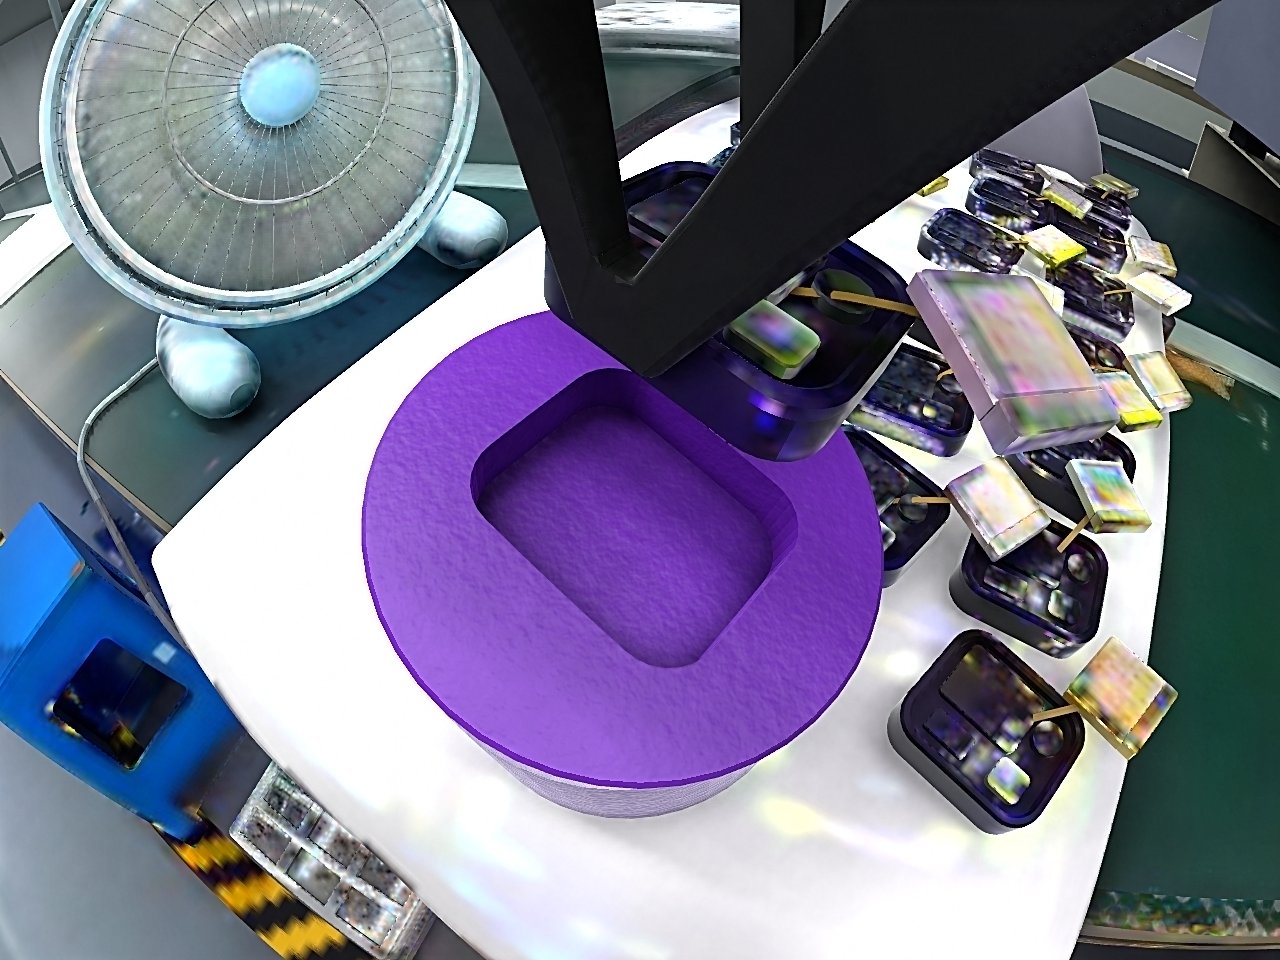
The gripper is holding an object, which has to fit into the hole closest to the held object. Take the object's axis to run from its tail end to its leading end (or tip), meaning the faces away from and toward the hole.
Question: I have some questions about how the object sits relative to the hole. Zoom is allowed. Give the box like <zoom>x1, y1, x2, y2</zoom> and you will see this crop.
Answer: <zoom>330, 10, 1090, 770</zoom>
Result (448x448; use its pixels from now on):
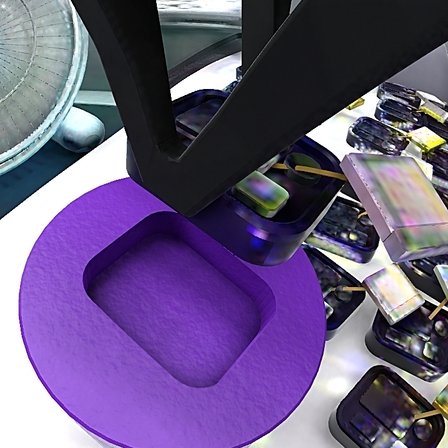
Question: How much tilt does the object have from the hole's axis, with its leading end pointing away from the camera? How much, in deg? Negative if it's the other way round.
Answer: -2
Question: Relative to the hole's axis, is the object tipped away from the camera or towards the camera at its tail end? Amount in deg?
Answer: away, 2°
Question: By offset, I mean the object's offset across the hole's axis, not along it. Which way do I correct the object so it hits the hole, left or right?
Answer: left
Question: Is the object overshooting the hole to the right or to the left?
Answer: right
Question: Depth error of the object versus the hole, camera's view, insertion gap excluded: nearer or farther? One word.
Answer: farther
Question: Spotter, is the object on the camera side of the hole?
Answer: No
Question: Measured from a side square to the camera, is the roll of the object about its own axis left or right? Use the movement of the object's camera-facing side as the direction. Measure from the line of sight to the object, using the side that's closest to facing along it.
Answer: left
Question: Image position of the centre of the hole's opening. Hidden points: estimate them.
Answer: (182, 289)
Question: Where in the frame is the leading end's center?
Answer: (231, 181)
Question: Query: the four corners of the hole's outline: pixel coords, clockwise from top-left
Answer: (68, 276), (166, 201), (287, 300), (202, 403)
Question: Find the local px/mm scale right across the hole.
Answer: 3.4
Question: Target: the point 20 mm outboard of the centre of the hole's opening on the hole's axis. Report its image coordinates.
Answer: (196, 252)
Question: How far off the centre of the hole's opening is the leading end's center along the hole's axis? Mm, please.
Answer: 28.1 mm
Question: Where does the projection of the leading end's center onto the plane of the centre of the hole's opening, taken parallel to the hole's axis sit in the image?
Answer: (207, 241)
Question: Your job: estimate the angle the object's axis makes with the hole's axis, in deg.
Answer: 4°
